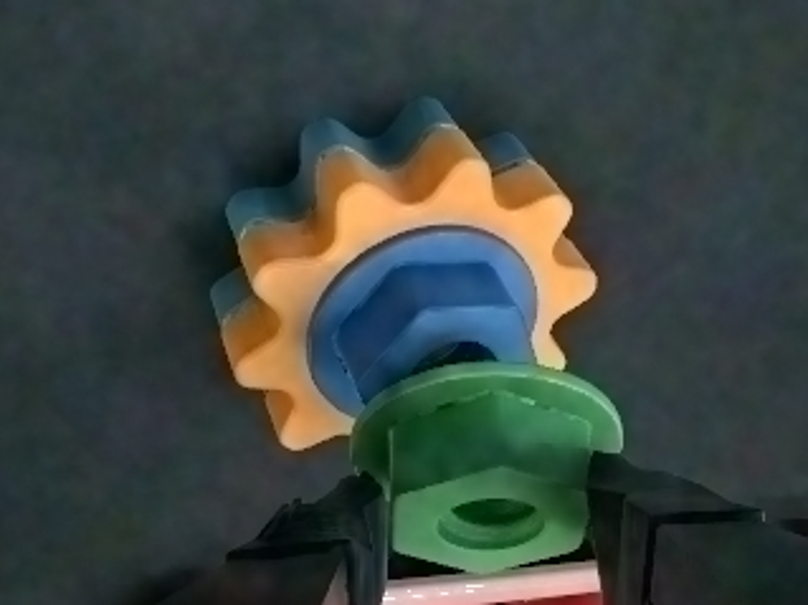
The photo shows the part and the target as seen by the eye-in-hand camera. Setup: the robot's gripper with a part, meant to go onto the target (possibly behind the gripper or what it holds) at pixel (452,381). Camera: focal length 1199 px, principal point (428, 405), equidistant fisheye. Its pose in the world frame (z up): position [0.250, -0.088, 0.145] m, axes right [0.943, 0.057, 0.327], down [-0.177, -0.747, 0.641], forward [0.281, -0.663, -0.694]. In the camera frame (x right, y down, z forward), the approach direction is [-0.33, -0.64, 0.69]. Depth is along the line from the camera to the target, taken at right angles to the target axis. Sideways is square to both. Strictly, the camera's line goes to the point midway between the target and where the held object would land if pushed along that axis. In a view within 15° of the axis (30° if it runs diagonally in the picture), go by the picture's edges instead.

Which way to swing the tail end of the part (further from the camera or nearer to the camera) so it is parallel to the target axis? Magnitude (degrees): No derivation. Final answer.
6 deg nearer
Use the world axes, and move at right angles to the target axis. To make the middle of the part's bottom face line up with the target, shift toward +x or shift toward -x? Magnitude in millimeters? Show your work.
Move to the right ≈ -0.2 mm, along [0.90, 0.43, 0.00]
Move further from the camera ≈ 0.3 mm, along [0.43, -0.90, 0.00]
x: -0.2 × 0.9 + 0.3 × 0.43 = -0.1 mm
=> 0.1 mm -x
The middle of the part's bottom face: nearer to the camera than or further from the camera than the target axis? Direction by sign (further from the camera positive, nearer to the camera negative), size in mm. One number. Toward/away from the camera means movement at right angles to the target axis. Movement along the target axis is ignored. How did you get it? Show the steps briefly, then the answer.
Leading end at (485, 439), target at (452, 381)
Gap along the axis ≈ 12.1 mm
Pushed straight on, it lands at (453, 378)
Its miss has a component of 1.8 px nearer to the camera
Scale that way ≈ 5.25 px/mm
Offset = 1.8 / 5.25 = 0.3 mm
=> -0.3
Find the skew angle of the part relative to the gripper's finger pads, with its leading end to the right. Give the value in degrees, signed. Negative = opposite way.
1
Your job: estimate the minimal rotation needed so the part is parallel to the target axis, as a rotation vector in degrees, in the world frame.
[-14, 17, 0]
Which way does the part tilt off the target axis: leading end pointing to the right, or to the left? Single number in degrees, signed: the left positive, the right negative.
-21
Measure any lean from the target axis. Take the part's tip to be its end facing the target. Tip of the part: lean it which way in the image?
Left
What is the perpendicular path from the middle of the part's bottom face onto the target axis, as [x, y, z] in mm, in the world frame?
[0.0, -0.4, 0.0]
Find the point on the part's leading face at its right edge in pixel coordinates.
(618, 412)
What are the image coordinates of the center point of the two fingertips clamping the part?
(480, 482)
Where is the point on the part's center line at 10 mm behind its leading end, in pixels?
(489, 508)
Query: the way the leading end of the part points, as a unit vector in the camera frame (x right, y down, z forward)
[-0.02, -0.82, 0.56]
